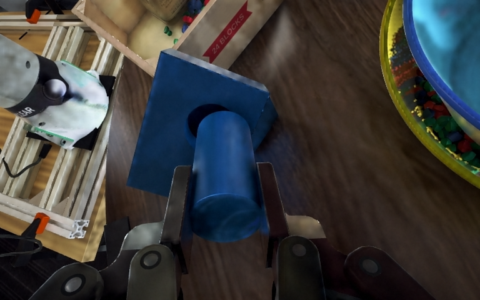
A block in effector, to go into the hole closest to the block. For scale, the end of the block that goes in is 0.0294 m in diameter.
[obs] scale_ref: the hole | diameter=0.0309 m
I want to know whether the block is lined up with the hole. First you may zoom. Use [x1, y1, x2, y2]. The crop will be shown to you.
[110, 60, 310, 260]
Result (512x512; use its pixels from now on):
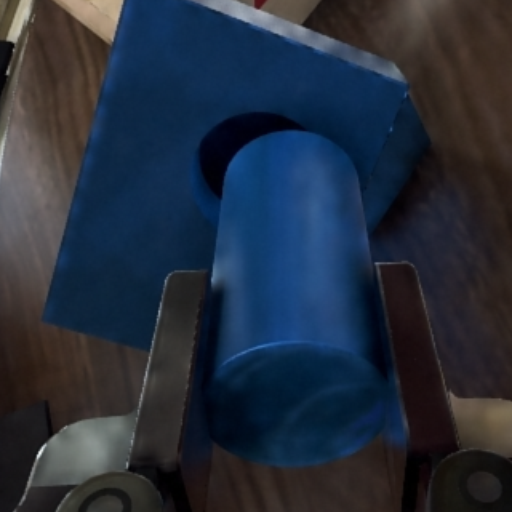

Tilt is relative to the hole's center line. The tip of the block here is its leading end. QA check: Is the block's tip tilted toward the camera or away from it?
The tip is tilted 14° toward the camera.

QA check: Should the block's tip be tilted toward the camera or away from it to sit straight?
The tip should be tilted 14° away from the camera.

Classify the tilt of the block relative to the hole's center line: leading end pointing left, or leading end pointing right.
left

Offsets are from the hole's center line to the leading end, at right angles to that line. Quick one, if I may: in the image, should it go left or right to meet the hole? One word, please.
left

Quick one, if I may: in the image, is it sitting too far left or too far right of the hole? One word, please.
right

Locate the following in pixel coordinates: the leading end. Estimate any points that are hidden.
(291, 188)

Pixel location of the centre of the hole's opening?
(260, 180)

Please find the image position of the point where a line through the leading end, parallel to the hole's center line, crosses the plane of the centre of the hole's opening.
(291, 182)
